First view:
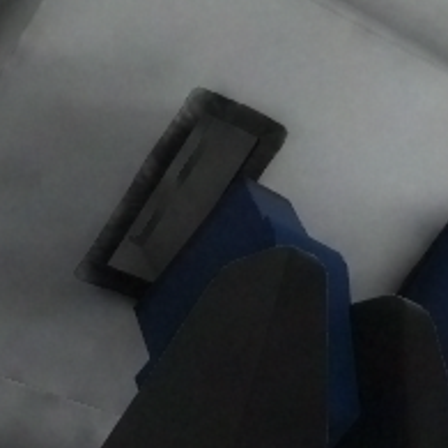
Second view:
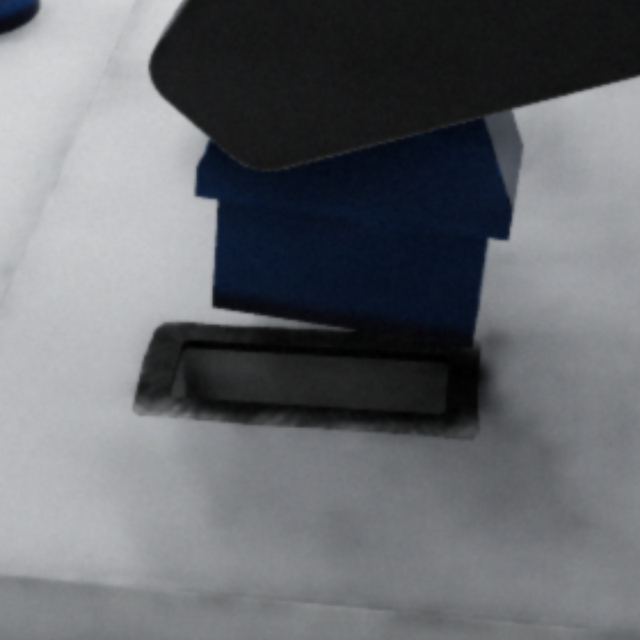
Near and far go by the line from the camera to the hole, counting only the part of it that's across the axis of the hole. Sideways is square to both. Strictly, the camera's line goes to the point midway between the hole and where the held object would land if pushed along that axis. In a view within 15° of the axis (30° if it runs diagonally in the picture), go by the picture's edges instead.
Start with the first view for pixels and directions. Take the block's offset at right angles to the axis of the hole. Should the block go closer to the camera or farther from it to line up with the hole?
Closer
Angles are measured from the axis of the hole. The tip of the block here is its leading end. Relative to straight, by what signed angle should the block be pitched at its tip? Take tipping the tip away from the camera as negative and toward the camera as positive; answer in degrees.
-2°
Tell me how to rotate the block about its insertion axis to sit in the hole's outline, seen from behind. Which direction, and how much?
Counterclockwise, 3 degrees
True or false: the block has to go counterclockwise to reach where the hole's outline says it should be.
True.
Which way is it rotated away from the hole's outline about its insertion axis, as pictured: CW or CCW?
CW
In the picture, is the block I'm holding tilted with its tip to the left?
No
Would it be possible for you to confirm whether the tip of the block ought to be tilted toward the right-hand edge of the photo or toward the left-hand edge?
It ought to be tilted toward the left-hand edge.
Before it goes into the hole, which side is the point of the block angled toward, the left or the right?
It's angled toward the right.
